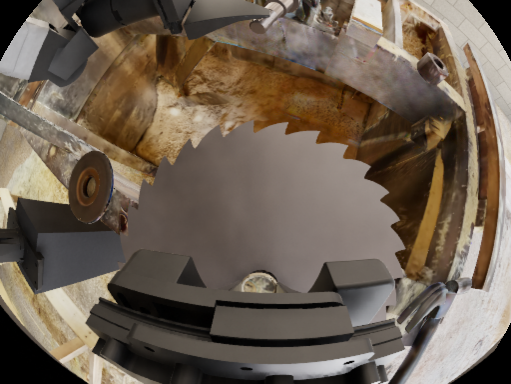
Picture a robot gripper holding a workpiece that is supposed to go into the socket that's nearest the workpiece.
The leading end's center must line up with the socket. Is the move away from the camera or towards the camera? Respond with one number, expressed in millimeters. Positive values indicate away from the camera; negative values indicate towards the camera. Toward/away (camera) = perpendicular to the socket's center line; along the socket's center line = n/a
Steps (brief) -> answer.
Leading end at (259,287), socket at (261,285)
Gap along the axis ≈ 12.1 mm
Pushed straight in, it lands at (259,282)
Its miss has a component of 3.4 px towards the camera
Scale that way ≈ 1.03 px/mm
Offset = 3.4 / 1.03 = 3.3 mm
=> 3.3
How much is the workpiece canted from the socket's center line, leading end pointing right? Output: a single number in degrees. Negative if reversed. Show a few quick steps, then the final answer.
Leading end at (259,287)
10 mm back along its center line: (258,294)
If it were straight, that would be at (259,291)
The difference has a component of 0.3 px left
At about 1.28 px/mm, that's 0.3 / 1.28 = 0.2 mm
Its tail end leans asin(0.2 / 10) = 1° that way, so its leading end points right
=> 1
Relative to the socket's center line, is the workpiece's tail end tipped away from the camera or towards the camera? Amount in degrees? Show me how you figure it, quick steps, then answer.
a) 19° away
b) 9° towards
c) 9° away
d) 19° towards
If it were straight, the workpiece would be seen about 20° from end-on
It's seen about 39° from end-on
Its tail end leans 39 - 20 = 19° away from the camera, so its leading end points towards the camera
=> a
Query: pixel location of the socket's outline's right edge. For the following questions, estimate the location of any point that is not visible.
(278,285)
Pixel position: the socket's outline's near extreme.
(261,269)
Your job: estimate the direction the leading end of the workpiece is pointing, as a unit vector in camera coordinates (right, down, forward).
[0.05, -0.20, 0.98]
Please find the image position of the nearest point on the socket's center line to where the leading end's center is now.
(261,290)
